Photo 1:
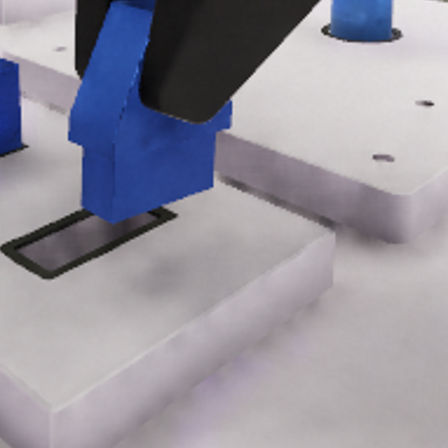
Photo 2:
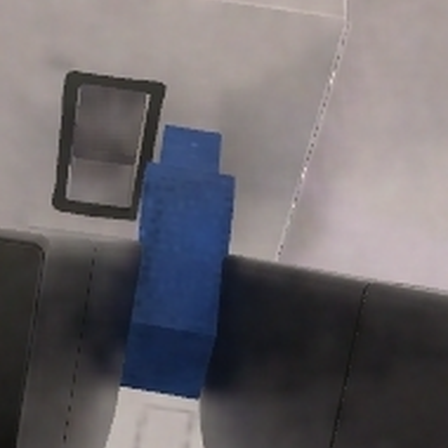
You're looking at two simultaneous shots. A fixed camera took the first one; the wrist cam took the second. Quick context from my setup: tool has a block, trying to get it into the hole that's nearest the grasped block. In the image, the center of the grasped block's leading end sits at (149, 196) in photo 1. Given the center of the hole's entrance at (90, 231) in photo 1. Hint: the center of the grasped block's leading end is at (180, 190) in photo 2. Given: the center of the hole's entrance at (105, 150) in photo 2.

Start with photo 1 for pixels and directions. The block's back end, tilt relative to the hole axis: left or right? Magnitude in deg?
3° right
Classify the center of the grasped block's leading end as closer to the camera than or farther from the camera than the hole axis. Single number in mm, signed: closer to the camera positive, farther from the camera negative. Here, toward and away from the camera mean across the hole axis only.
5
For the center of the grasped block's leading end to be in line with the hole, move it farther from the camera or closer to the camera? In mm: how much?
5 mm farther
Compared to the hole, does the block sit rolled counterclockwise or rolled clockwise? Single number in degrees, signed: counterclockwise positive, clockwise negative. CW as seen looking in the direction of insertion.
-1
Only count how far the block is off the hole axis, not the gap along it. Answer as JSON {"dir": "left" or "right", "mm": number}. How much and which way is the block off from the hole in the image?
{"dir": "right", "mm": 8}
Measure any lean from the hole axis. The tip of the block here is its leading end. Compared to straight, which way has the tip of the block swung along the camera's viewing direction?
Toward the camera
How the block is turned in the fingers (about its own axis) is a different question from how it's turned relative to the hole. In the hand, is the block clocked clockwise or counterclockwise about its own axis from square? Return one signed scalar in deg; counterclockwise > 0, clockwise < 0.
0
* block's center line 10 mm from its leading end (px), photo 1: (152, 124)
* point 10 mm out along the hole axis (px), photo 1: (89, 165)
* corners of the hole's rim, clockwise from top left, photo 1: (11, 247), (124, 196), (163, 215), (49, 273)
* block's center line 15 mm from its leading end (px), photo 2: (172, 281)
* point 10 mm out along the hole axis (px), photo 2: (97, 209)
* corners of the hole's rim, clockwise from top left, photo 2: (78, 82), (151, 92), (130, 213), (64, 203)
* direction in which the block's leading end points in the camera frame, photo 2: [0.08, -0.58, 0.81]
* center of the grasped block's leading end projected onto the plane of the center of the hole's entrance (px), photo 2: (183, 145)
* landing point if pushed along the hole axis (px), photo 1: (149, 248)
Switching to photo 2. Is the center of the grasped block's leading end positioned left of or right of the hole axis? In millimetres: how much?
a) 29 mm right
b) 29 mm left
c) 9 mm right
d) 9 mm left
c
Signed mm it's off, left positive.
-9 mm
